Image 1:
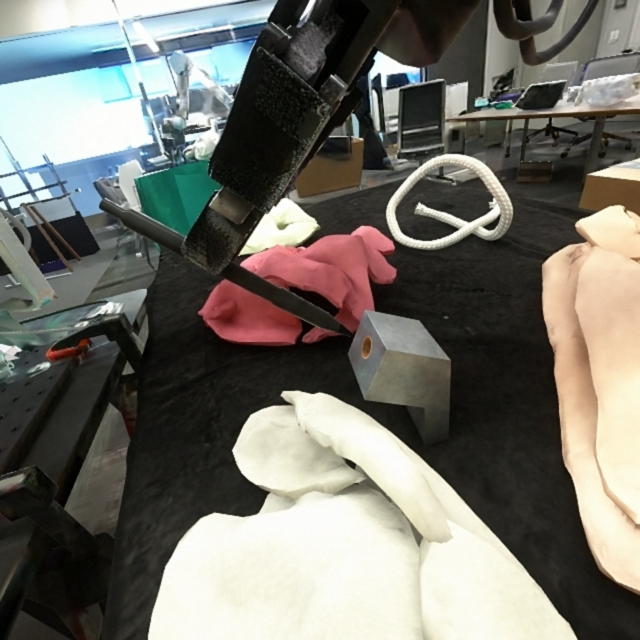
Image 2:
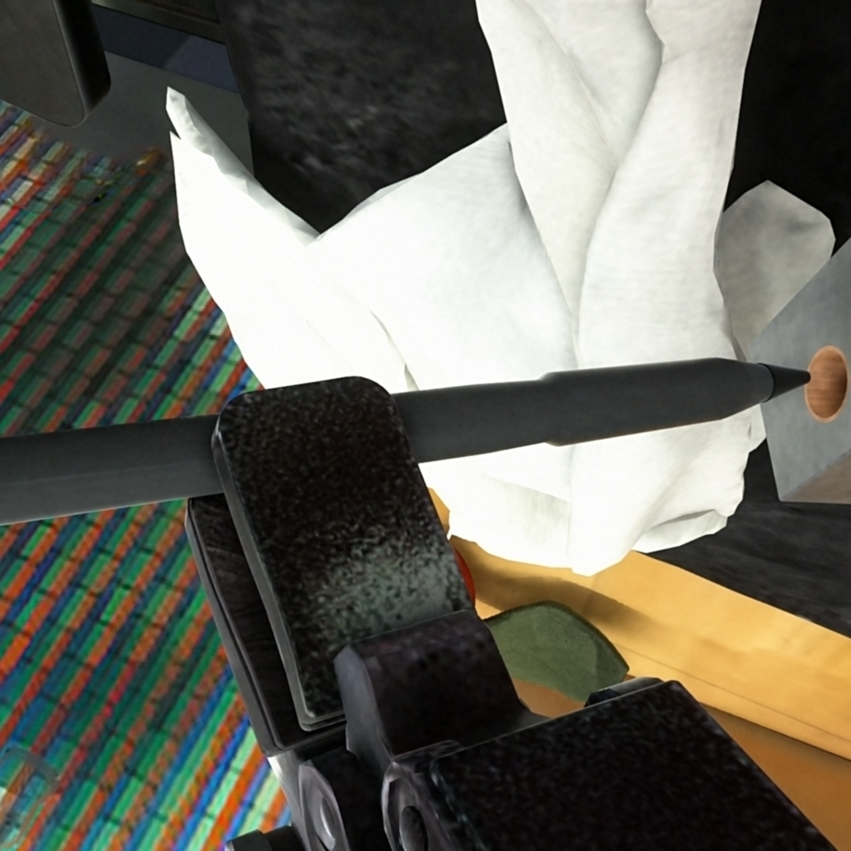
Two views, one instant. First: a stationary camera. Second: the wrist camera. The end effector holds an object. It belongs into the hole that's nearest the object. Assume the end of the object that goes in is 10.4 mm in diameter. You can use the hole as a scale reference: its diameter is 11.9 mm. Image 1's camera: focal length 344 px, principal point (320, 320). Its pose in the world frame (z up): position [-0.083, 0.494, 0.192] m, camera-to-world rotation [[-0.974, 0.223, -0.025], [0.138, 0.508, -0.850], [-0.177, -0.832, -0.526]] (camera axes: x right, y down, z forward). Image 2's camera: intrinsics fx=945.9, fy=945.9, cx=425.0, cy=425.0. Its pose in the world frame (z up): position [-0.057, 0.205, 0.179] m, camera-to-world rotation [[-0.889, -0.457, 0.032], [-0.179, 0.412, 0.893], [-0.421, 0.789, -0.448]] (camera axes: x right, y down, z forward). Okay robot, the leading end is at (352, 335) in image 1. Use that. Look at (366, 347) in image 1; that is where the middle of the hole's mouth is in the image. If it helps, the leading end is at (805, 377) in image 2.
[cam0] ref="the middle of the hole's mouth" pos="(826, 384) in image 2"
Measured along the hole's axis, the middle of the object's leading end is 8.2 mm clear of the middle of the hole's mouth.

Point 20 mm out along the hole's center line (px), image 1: (334, 341)
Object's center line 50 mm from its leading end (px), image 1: (276, 295)
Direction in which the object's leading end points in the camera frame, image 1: [0.86, 0.45, 0.24]
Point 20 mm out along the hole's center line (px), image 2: (720, 377)
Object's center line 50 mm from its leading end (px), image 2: (547, 410)
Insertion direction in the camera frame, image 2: [0.98, 0.05, 0.17]
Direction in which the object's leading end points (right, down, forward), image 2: [0.91, -0.12, 0.40]
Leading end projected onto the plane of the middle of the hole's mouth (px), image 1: (365, 337)

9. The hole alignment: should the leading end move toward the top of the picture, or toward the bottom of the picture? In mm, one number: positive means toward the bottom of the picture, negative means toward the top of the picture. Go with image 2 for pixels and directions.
1.0

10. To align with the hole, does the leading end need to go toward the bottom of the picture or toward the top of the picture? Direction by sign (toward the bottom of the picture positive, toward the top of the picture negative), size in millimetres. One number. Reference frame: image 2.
1.0

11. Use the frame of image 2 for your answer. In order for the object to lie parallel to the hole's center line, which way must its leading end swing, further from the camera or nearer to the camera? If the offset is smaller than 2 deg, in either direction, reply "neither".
Nearer

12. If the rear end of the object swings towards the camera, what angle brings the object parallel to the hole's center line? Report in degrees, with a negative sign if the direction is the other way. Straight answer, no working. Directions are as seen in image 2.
-14.4

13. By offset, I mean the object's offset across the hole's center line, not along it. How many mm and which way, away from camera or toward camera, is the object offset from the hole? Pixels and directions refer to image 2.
6.8 mm toward the camera.

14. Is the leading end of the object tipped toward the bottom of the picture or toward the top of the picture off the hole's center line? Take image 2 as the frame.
Up

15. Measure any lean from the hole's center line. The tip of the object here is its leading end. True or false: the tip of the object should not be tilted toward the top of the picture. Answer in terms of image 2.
True

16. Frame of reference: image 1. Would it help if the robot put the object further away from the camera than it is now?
No
